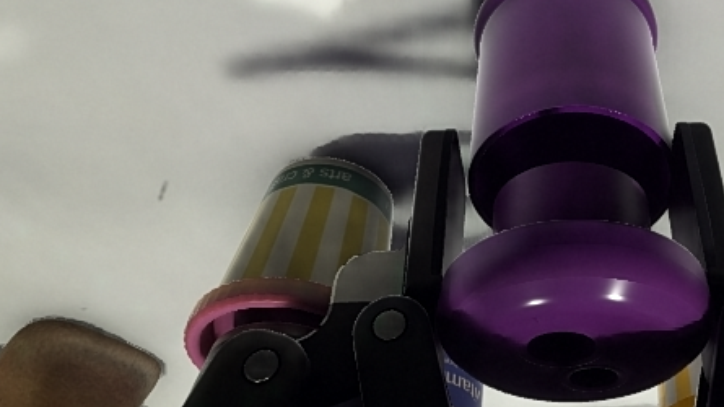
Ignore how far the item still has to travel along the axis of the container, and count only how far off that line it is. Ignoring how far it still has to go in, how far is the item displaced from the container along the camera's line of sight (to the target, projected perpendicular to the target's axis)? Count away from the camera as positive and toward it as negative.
-5 mm
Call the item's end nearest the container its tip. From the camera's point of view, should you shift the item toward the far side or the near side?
The far side
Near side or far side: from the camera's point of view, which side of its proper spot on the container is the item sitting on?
Near side
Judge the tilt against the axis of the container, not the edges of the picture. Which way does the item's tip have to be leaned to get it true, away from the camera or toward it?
Away
